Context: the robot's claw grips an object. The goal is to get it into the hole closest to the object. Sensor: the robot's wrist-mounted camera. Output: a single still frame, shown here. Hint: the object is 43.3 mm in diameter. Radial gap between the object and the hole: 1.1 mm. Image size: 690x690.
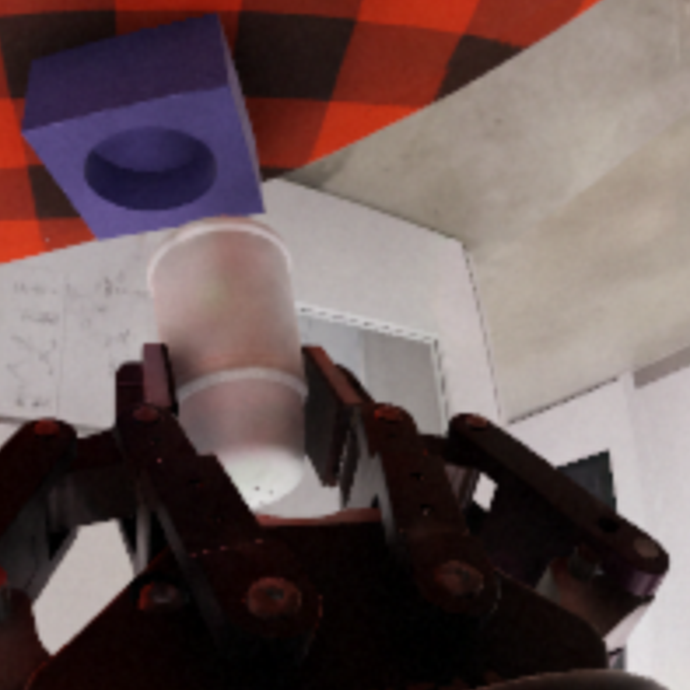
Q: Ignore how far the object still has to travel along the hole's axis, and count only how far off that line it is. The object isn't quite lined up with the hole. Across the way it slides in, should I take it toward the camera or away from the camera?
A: away

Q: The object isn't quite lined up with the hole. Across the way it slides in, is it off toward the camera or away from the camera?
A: toward

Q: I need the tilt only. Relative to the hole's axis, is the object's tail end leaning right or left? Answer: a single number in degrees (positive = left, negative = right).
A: -3

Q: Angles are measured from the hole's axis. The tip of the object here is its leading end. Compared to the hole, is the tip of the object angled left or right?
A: Left.

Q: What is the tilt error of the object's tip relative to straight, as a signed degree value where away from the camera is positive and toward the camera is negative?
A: +11°

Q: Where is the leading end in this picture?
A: (218, 266)

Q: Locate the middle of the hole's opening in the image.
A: (150, 172)

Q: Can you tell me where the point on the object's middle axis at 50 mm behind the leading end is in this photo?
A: (239, 413)

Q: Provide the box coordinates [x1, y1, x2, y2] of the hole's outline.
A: [83, 127, 217, 210]

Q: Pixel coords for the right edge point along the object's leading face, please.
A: (289, 262)

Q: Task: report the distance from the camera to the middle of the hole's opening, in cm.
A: 21.6 cm

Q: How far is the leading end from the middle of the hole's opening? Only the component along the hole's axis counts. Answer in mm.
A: 40.6 mm

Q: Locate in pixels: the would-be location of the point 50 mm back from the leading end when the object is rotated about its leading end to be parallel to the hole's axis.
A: (226, 428)
